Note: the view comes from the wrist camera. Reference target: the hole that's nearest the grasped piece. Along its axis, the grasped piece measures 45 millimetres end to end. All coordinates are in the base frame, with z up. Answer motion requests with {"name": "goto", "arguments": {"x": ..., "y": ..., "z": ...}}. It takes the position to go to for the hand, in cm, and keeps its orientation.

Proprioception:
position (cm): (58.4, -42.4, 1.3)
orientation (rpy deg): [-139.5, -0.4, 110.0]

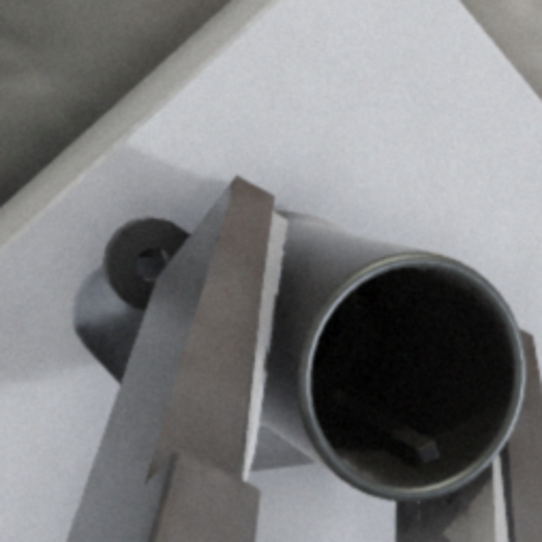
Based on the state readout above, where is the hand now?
(58.4, -42.4, 1.3)
